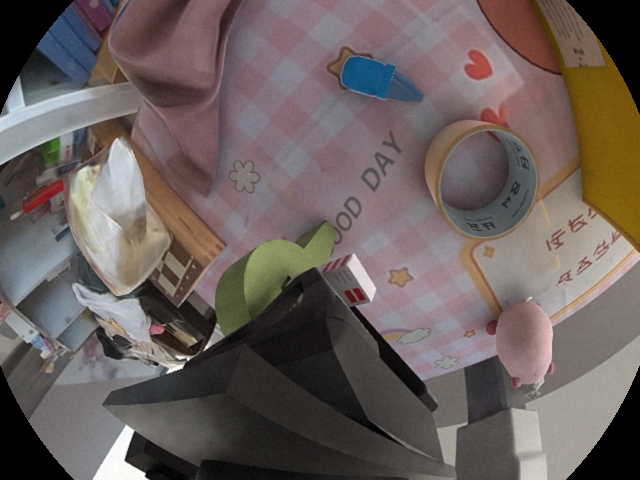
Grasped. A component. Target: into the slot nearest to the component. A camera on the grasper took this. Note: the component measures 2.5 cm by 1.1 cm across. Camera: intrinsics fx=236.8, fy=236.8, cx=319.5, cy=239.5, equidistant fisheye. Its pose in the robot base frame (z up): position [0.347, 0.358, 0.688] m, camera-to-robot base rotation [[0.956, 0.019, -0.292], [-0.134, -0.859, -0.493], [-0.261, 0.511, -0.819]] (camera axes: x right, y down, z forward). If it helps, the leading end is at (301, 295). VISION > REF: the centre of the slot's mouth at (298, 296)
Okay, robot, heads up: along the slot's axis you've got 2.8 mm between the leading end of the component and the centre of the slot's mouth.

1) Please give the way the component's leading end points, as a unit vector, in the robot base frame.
[-0.86, -0.48, -0.13]

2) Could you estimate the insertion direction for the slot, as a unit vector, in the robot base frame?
[-0.86, -0.51, 0.00]

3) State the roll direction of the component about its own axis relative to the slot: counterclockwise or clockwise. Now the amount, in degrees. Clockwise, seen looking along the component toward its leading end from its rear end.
6° clockwise

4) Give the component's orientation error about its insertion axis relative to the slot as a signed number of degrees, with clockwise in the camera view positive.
6°

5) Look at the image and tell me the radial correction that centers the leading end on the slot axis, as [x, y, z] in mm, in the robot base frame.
[0.1, -0.2, -0.3]

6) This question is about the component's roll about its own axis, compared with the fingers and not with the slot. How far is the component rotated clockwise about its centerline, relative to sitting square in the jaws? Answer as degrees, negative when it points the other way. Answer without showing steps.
6

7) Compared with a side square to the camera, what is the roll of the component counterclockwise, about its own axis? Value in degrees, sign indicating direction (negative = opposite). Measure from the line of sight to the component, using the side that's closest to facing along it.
30

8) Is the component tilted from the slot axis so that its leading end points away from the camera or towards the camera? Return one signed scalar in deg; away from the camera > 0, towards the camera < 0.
6

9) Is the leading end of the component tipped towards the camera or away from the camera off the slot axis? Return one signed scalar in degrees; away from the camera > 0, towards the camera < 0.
6

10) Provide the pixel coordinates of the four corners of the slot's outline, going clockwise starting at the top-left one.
(288, 274), (314, 303), (308, 317), (280, 288)

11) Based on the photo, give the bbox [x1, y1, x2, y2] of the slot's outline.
[280, 274, 314, 317]

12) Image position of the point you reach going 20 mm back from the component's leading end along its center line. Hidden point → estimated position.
(325, 288)

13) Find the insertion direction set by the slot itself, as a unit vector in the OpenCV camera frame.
[-0.75, 0.43, 0.50]

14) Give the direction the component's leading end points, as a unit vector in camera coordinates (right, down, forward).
[-0.73, 0.33, 0.60]

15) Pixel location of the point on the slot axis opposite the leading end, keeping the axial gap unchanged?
(301, 295)

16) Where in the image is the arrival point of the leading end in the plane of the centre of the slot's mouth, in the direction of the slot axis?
(298, 296)
